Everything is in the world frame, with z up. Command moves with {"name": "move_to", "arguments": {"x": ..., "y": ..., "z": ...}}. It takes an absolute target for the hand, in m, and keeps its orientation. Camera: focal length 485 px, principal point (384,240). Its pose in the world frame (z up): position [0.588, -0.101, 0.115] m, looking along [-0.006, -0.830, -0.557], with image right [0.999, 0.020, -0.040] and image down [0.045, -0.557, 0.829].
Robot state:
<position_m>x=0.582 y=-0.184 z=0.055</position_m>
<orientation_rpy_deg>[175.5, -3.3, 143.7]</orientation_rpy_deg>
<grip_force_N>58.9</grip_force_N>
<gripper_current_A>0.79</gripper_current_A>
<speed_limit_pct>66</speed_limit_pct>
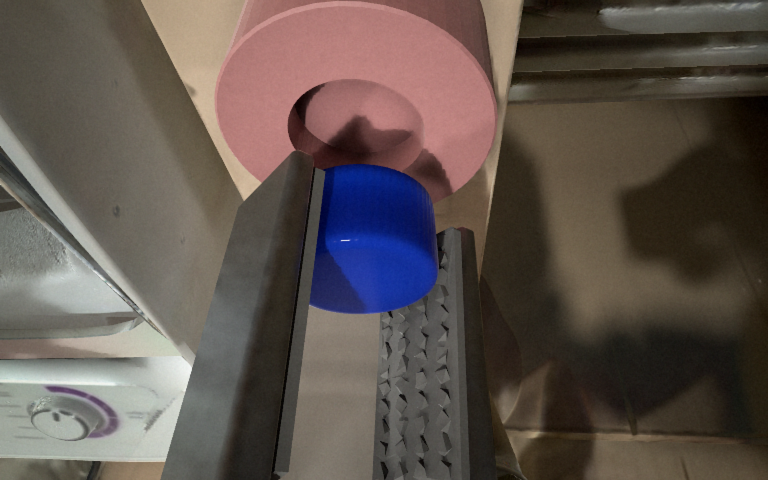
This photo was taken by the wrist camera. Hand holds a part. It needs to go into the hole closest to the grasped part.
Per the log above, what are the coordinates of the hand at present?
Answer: x=0.582 y=-0.184 z=0.055

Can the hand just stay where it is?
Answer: {"name": "move_to", "arguments": {"x": 0.582, "y": -0.184, "z": 0.055}}

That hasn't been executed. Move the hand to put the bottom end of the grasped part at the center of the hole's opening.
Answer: {"name": "move_to", "arguments": {"x": 0.580, "y": -0.182, "z": 0.034}}
